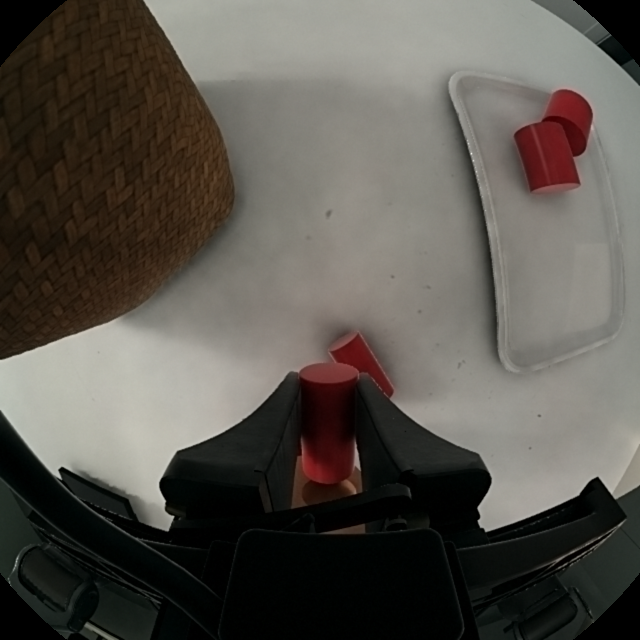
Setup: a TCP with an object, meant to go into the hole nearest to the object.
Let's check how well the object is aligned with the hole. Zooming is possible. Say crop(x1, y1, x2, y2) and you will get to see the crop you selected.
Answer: crop(180, 260, 430, 510)
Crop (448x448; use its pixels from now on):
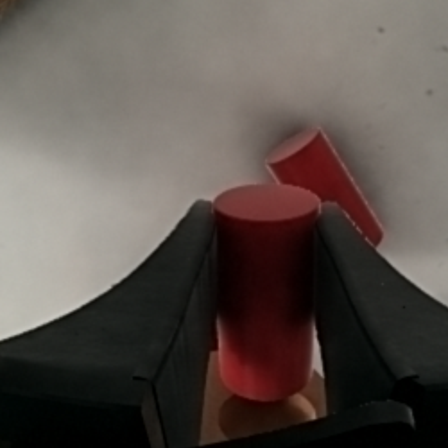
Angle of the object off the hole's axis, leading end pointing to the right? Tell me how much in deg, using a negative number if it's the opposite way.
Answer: 0
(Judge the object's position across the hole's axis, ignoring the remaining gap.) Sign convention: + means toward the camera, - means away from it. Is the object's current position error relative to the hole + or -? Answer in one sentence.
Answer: The error is -.
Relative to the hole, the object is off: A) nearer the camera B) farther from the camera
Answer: B
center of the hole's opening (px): (266, 416)
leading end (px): (266, 371)
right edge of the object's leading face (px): (312, 370)
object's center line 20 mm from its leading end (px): (266, 310)
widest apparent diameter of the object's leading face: 92 px
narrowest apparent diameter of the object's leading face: 57 px
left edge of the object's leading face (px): (220, 370)
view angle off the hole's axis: 45°
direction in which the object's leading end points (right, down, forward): [0.01, 0.98, 0.18]
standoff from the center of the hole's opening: 12.4 mm
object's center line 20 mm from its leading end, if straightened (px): (267, 309)
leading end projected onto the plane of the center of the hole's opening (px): (265, 404)
